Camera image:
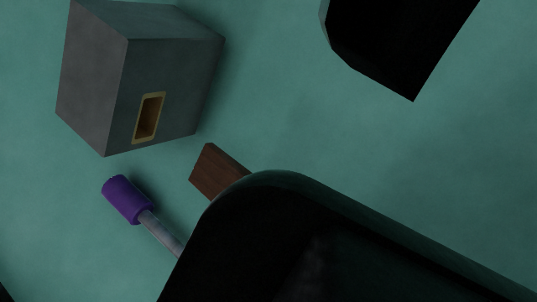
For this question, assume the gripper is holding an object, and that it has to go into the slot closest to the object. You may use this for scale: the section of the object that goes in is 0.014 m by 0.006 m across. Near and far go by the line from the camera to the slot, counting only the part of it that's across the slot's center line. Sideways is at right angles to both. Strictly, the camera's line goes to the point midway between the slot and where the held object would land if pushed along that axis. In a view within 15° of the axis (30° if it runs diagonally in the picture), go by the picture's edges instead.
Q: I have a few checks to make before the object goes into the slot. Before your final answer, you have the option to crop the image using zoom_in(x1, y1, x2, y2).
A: zoom_in(70, 50, 240, 220)
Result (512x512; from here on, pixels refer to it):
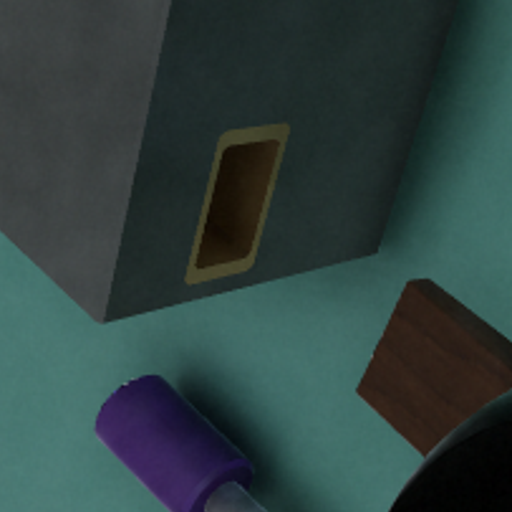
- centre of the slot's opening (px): (237, 204)
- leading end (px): (389, 334)
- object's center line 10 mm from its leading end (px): (458, 392)
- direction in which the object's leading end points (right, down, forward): [-0.74, -0.56, 0.38]
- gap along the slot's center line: 27.3 mm
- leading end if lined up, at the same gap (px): (404, 343)
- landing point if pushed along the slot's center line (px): (220, 193)

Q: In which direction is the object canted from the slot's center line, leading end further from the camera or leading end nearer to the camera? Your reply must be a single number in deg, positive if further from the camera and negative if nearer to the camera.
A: -1

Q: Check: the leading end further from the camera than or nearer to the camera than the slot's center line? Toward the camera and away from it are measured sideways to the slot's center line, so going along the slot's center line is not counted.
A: nearer

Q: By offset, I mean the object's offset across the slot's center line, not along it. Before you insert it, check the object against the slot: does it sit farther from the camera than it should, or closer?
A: Closer

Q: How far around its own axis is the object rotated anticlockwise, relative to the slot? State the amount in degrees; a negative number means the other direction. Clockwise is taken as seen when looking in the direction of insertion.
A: -9

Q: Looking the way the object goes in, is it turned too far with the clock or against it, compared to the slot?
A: With it
